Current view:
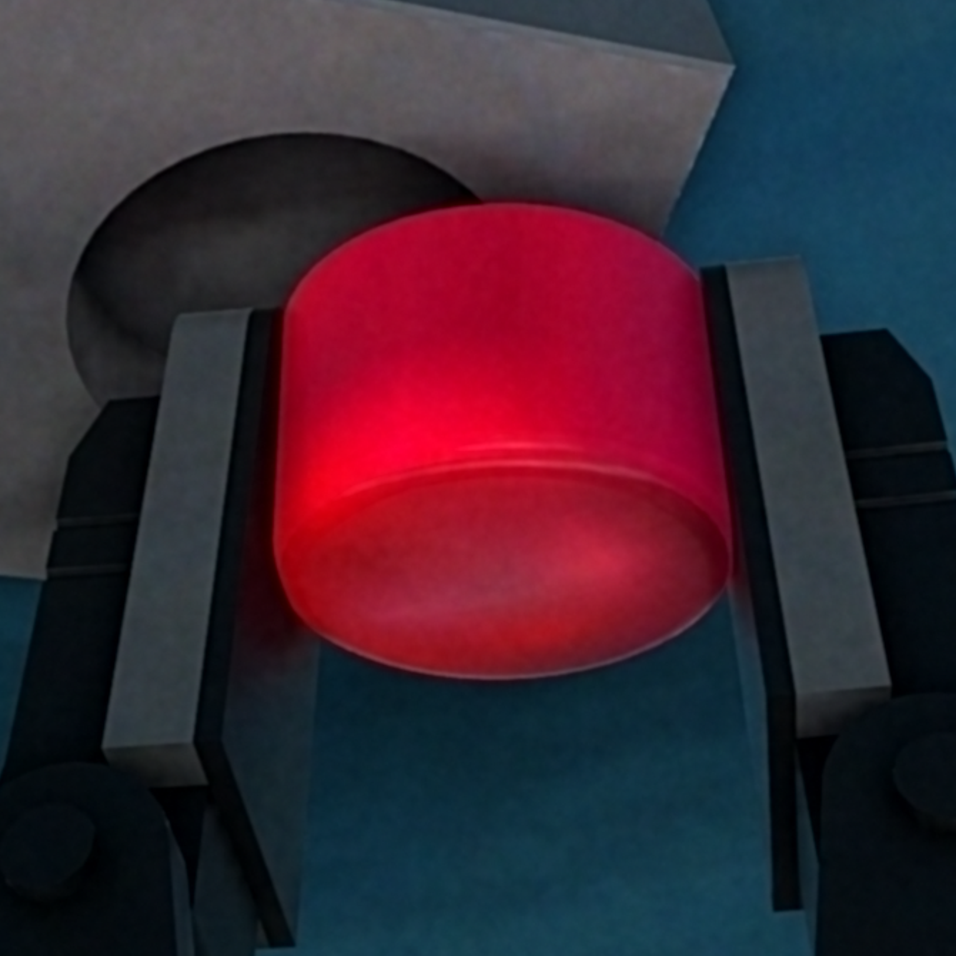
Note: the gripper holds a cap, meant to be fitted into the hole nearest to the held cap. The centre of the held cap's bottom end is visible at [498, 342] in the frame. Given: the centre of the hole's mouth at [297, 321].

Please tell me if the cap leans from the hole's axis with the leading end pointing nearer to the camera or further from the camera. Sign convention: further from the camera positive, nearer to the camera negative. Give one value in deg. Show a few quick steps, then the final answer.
If it were straight, the cap would be seen about 41° from end-on
It's seen about 54° from end-on
Its rear end leans 54 - 41 = 13° further from the camera, so its leading end points nearer to the camera
Answer: -13
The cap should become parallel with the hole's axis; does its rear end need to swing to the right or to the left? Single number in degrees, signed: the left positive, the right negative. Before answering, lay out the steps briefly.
Leading end at [498, 342]
10 mm back along its center line: [501, 464]
If it were straight, that would be at [520, 439]
The difference has a component of 20.9 px to the left
At about 15.12 px/mm, that's 20.9 / 15.12 = 1.4 mm
Its rear end leans asin(1.4 / 10) = 8° that way, so its leading end points to the right
Answer: -8
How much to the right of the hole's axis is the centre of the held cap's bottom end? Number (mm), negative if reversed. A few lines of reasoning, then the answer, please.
Leading end at [498, 342], hole at [297, 321]
Gap along the axis ≈ 4.5 mm
Pushed straight in, it lands at [489, 301]
Its miss has a component of 192.2 px to the right
Scale that way ≈ 14.15 px/mm
Offset = 192.2 / 14.15 = 13.6 mm
Answer: +13.6
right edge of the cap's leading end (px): [713, 331]
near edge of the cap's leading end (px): [477, 205]
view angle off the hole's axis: 40 deg
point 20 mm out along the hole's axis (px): [319, 522]
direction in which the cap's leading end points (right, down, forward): [-0.02, -0.82, 0.58]
